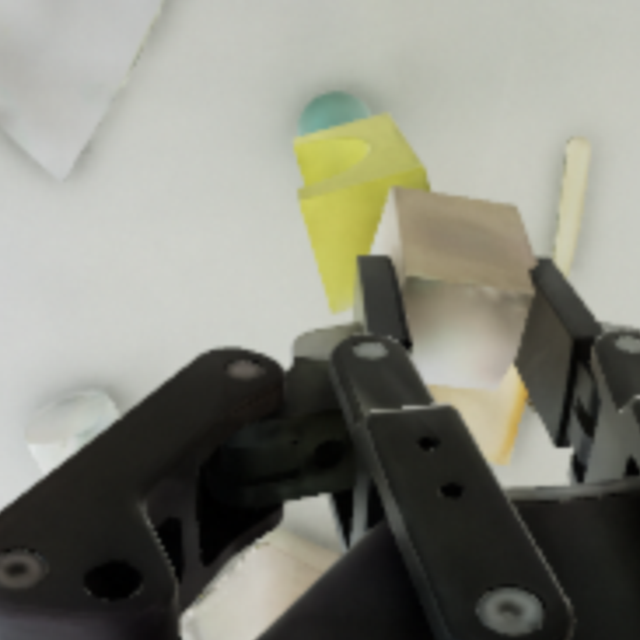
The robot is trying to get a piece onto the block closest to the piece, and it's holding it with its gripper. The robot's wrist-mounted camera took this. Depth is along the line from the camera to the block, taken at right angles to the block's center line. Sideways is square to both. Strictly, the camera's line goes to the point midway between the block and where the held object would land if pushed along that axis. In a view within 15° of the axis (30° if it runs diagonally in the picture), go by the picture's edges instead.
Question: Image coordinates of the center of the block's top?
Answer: (377, 243)
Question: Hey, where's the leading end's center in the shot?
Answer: (436, 245)
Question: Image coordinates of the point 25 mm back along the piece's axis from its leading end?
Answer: (453, 326)
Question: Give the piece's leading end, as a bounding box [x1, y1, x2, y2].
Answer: [358, 183, 518, 299]
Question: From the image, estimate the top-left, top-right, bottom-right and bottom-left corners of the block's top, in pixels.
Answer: (297, 201), (425, 165), (453, 282), (331, 316)
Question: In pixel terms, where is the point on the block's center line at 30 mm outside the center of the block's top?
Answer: (395, 297)
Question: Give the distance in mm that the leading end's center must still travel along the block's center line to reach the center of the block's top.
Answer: 8.1 mm
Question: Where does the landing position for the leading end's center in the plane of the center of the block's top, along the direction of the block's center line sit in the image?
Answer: (430, 232)
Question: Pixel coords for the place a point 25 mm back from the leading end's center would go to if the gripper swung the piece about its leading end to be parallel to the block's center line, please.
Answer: (460, 291)
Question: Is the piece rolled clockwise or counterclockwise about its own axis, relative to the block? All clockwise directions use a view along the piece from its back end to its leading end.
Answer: Clockwise
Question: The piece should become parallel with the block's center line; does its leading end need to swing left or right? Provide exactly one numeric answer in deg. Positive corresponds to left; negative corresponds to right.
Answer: 9
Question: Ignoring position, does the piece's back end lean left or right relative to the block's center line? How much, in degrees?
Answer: Left, 9 degrees
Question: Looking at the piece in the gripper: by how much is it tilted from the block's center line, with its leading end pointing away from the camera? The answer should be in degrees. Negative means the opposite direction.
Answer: -17
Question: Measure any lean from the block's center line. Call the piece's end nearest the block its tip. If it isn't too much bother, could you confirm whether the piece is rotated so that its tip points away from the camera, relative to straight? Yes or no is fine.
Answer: No
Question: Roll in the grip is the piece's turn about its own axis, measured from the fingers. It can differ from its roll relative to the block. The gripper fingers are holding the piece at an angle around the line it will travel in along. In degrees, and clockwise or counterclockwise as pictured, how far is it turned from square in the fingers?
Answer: 10 degrees, clockwise
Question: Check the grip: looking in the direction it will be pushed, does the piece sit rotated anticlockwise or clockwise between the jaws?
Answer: It sits rotated clockwise between the jaws.
